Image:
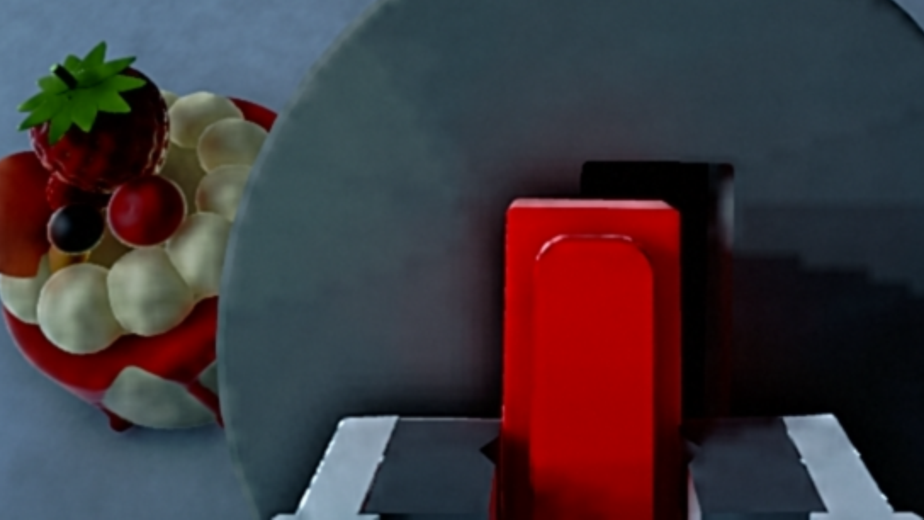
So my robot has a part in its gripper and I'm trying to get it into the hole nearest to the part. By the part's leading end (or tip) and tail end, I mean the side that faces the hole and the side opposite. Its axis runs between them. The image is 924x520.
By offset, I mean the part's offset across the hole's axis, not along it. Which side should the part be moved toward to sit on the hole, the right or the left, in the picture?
right

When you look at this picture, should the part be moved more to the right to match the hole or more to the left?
right

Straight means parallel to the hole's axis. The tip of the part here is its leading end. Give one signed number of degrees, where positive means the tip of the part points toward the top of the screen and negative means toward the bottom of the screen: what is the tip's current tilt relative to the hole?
-4

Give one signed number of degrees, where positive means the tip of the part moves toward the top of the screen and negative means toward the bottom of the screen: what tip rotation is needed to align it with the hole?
4

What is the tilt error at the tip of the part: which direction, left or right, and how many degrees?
Right, 10°

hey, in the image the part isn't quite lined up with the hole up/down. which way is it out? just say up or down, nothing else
down
